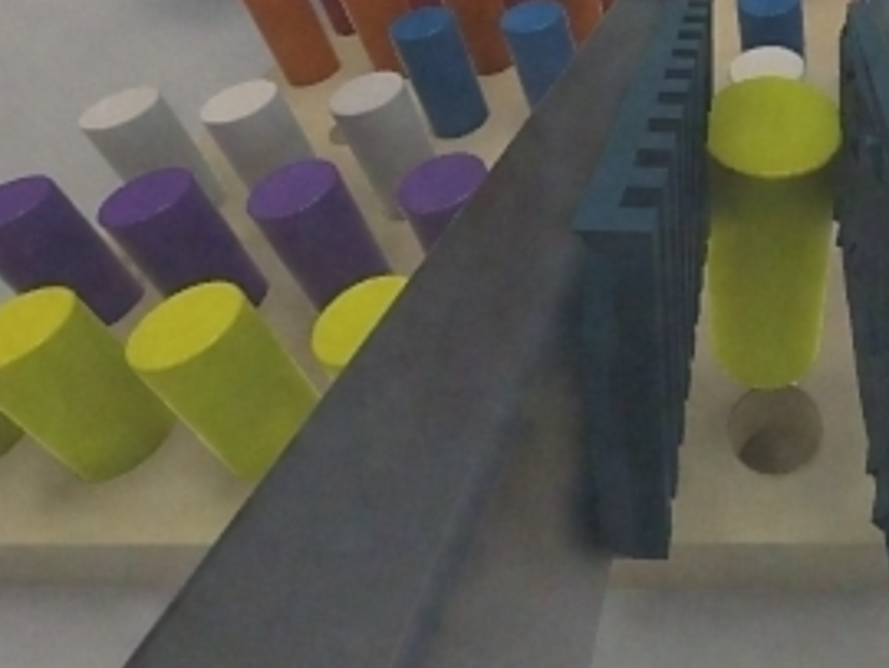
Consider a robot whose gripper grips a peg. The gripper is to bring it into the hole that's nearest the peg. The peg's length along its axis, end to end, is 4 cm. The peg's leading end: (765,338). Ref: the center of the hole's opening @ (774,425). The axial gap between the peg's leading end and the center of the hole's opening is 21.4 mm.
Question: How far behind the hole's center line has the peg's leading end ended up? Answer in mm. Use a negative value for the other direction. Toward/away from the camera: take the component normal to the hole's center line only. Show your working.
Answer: Leading end at (765,338), hole at (774,425)
Gap along the axis ≈ 21.4 mm
Pushed straight in, it lands at (777,424)
Its miss has a component of 0.6 px away from the viewer
Scale that way ≈ 6.52 px/mm
Offset = 0.6 / 6.52 = 0.1 mm
Answer: 0.1
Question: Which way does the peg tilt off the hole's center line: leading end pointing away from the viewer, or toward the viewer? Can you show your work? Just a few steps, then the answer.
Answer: Leading end at (765,338)
30 mm back along its center line: (769,190)
If it were straight, that would be at (743,172)
The difference has a component of 19.1 px toward the viewer
At about 6.44 px/mm, that's 19.1 / 6.44 = 3.0 mm
Its tail end leans asin(3.0 / 30) = 6° that way, so its leading end points away from the viewer
Answer: away
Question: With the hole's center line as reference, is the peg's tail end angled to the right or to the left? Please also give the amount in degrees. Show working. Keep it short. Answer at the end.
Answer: Leading end at (765,338)
30 mm back along its center line: (769,190)
If it were straight, that would be at (743,172)
The difference has a component of 23.7 px to the right
At about 9.21 px/mm, that's 23.7 / 9.21 = 2.6 mm
Its tail end leans asin(2.6 / 30) = 5° that way, so its leading end points to the left
Answer: right, 5°
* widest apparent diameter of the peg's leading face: 108 px
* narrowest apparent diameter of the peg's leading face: 100 px
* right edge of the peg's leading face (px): (818,333)
